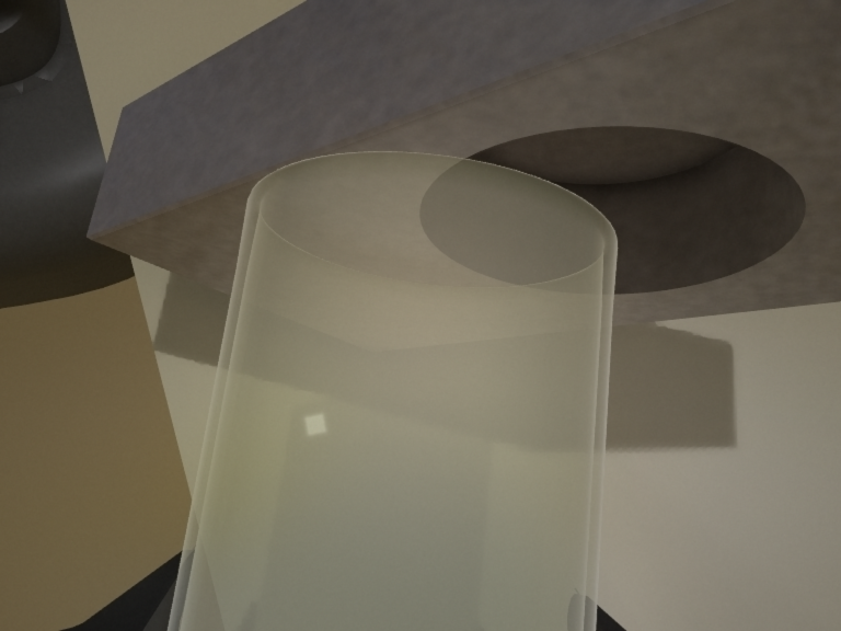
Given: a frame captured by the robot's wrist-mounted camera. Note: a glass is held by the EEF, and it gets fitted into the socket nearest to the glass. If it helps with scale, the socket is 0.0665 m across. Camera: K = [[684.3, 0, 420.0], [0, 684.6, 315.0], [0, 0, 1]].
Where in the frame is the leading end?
(430, 235)
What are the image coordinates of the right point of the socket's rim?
(790, 240)
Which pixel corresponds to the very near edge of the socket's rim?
(633, 126)
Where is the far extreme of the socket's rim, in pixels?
(578, 293)
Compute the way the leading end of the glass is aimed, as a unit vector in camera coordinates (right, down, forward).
[0.12, -0.96, 0.23]
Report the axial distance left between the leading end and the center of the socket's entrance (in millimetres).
7 mm
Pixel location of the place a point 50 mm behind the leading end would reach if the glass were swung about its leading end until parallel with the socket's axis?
(397, 534)
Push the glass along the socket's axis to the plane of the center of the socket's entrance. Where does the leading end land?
(434, 200)
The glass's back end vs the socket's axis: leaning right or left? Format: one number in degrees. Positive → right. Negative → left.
-1.1
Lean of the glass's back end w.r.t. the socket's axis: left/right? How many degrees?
left, 1.1°
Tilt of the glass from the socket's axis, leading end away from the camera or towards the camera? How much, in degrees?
towards, 4.2°
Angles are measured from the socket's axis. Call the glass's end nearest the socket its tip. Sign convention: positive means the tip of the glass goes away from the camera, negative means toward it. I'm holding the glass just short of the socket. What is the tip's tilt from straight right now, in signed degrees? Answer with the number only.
-4.2
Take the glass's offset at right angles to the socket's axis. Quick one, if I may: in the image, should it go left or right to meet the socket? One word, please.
right
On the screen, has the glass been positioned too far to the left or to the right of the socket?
It has been positioned too far to the left.
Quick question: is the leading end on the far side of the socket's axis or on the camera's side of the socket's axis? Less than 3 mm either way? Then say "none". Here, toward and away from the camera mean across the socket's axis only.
camera's side
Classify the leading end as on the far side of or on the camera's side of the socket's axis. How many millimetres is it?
camera's side, 9 mm
